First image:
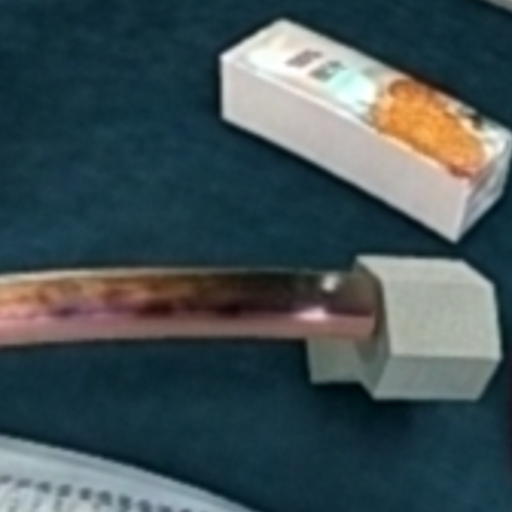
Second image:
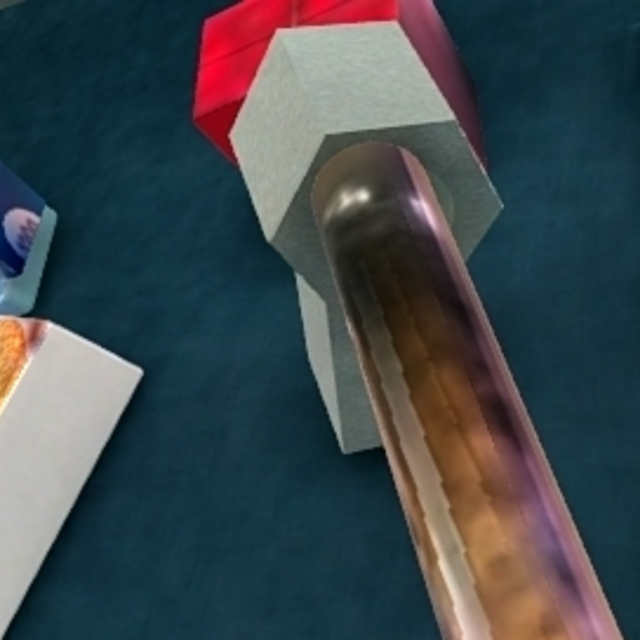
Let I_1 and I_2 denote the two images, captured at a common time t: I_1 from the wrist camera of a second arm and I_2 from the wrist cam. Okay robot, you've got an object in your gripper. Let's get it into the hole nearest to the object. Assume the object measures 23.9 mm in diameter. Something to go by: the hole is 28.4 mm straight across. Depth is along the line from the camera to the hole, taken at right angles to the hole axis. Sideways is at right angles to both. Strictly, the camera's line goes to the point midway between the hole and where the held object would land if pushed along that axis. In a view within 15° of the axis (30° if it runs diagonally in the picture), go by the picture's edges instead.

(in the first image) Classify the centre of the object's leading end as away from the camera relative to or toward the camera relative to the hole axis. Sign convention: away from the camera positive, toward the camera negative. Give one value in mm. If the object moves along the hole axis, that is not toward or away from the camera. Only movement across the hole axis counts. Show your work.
The first image: leading end at [366, 307], hole at [365, 326]
The second image: leading end at [369, 191], hole at [391, 224]
Let g be the gap along the axis, d the offset away from the first image's camera, and s the offset downward in the first image
s ≈ -6.9 mm
In the first image it looks -1.0 mm out along the axis: 0.95 g + 0.33 d = -1.0
In the second image it looks -1.1 mm across the axis (right is positive): -0.52 d + 0.85 s = -1.1
Solving: g = 2.1 mm, d = -9.2 mm
So: -9.2
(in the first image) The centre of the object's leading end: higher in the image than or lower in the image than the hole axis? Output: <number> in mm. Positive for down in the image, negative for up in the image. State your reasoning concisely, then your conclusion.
Leading end at [366, 307], hole at [365, 326]
Gap along the axis ≈ 2.1 mm
Pushed straight in, it lands at [372, 307]
Its miss has a component of 18.9 px up in the image
Scale that way ≈ 2.76 px/mm
Offset = 18.9 / 2.76 = 6.8 mm
So: -6.8
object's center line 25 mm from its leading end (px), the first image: [293, 303]
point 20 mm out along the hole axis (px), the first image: [308, 326]
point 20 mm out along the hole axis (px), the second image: [420, 284]
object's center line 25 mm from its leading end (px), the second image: [399, 275]
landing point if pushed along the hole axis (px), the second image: [366, 185]
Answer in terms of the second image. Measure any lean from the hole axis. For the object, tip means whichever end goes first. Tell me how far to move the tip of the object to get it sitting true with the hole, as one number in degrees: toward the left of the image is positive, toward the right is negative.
4°
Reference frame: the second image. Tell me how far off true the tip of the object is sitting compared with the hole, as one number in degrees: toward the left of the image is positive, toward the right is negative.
-4°
